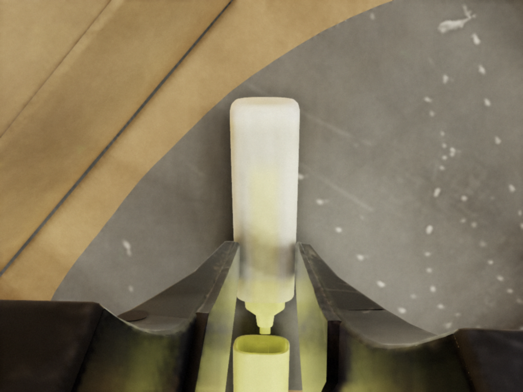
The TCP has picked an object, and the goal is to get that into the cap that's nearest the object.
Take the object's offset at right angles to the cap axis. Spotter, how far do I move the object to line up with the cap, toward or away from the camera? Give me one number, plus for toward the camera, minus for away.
+4 mm
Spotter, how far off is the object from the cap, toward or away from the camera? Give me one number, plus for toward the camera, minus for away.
-4 mm
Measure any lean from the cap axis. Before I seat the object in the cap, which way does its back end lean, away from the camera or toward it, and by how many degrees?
Toward the camera, by 16 degrees.
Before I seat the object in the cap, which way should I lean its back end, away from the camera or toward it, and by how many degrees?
Away from the camera, by 16 degrees.
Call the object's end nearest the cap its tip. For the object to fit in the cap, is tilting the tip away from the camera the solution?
No
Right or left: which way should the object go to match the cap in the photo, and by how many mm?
Left, 2 mm
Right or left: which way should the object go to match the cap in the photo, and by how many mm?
Left, 2 mm
